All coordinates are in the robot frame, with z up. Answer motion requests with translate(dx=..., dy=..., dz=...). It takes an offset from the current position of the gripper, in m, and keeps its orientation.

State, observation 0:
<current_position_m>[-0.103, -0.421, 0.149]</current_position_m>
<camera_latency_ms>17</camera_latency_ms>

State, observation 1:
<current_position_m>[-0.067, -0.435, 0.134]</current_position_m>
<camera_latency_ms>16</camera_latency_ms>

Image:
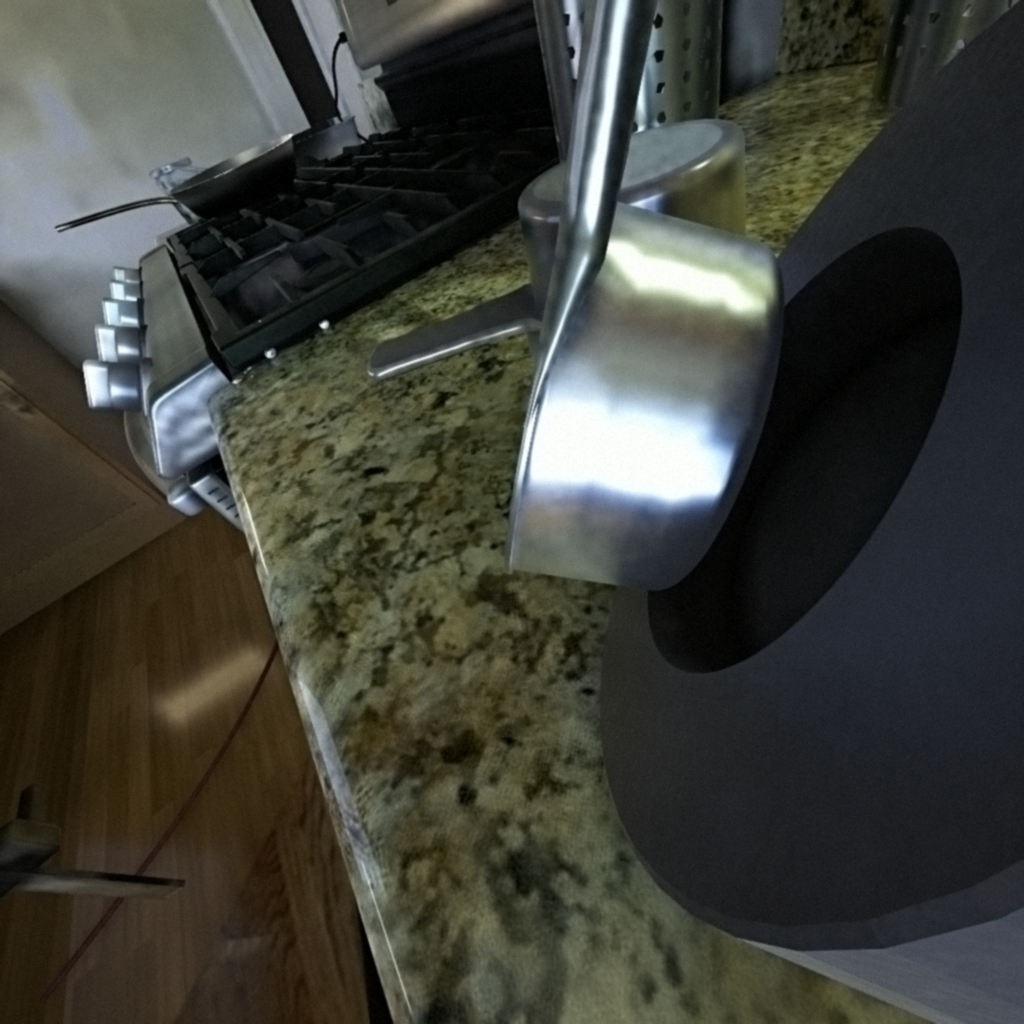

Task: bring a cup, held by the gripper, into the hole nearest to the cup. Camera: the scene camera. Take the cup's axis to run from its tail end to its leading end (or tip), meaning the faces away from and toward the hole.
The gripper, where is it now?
[-0.067, -0.435, 0.134]

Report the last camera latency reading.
16 ms

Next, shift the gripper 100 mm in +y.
translate(dx=0.000, dy=0.100, dz=0.000)
